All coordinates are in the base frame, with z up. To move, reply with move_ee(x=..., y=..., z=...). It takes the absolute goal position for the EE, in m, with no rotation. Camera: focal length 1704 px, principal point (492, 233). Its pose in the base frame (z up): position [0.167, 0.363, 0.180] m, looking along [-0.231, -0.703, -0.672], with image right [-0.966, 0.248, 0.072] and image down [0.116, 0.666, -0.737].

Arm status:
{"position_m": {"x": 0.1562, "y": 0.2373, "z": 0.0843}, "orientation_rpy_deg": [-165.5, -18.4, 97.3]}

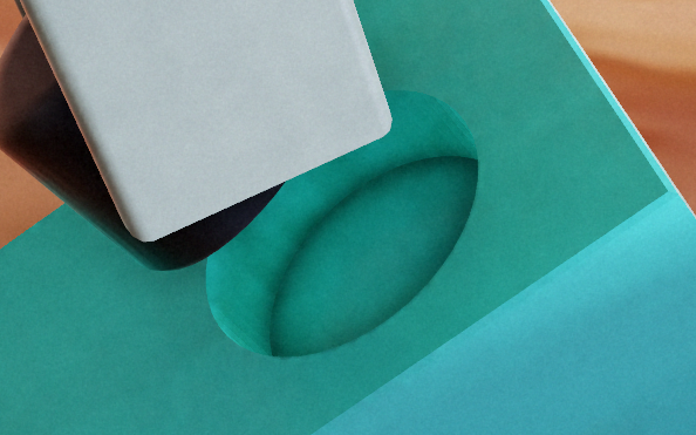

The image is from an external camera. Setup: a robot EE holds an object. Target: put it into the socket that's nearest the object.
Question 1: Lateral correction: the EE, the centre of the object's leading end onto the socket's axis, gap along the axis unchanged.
move_ee(x=0.1547, y=0.2363, z=0.0853)
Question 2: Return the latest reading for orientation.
[-165.5, -18.4, 97.3]
